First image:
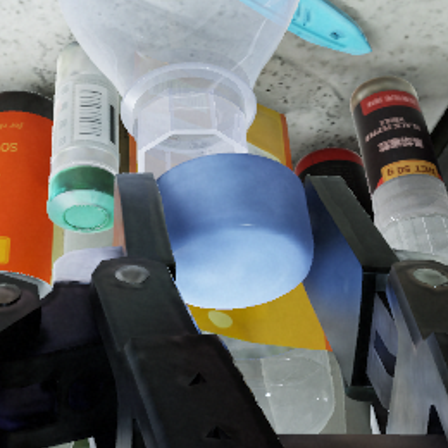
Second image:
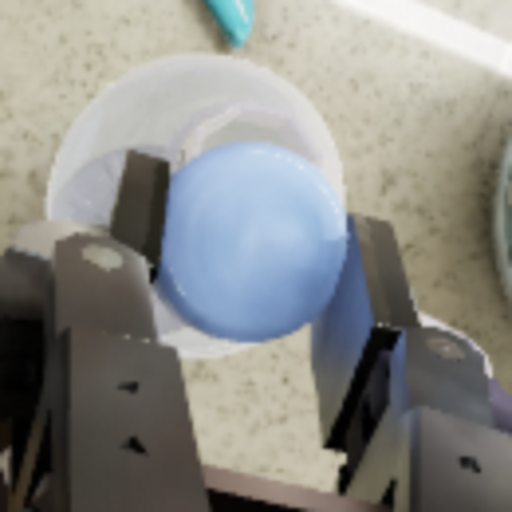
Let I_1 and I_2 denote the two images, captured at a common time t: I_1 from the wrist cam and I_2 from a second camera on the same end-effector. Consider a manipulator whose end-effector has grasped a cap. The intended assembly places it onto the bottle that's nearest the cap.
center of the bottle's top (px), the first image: [191, 163]
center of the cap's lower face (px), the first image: [223, 202]
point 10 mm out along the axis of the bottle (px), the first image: [194, 200]
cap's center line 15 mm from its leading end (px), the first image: [232, 269]
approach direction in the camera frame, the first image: [0.01, -0.70, 0.71]
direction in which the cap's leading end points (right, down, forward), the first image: [-0.02, -0.68, 0.73]
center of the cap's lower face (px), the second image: [238, 244]
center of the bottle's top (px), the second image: [256, 168]
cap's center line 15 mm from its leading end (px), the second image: [252, 241]
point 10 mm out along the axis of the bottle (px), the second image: [267, 161]
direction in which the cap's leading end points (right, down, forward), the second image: [-0.18, 0.19, 0.97]
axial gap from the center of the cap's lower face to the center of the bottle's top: 2.21 cm
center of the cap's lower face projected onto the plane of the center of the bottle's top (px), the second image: [217, 251]
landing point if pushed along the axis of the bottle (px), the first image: [214, 116]
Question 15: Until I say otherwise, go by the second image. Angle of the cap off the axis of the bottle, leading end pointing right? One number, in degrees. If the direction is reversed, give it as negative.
+2
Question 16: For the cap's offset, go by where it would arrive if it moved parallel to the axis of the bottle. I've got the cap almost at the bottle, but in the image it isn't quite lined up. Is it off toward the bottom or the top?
bottom
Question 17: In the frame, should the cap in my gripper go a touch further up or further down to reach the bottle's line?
up
